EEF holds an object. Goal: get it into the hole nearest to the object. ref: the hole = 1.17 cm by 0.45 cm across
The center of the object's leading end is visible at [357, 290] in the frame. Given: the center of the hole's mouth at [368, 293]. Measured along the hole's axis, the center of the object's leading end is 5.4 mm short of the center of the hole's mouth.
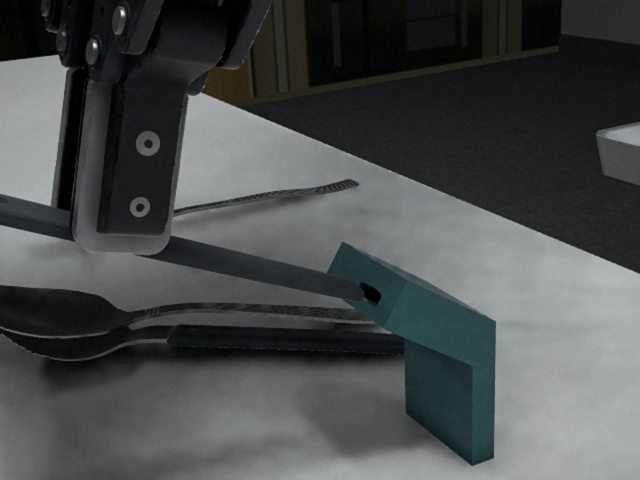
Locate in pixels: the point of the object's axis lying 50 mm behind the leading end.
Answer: [198, 253]

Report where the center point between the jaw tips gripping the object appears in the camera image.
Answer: [107, 236]

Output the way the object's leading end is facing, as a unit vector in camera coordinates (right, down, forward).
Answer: [0.82, 0.21, 0.54]

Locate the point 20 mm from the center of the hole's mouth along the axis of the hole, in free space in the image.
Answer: [315, 269]

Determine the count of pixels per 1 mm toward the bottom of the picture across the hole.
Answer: 3.5

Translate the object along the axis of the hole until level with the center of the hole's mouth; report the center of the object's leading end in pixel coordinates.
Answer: [371, 296]

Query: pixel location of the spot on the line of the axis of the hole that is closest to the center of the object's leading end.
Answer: [354, 287]

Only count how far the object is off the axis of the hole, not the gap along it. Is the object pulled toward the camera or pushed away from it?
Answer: pulled

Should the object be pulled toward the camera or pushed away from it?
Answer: pushed

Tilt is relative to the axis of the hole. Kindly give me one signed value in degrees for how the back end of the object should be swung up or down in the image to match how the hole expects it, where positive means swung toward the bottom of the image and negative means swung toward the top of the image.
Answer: -9°

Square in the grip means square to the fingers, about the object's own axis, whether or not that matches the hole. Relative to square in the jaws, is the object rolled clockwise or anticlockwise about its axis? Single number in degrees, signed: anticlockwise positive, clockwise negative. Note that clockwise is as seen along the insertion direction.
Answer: -7
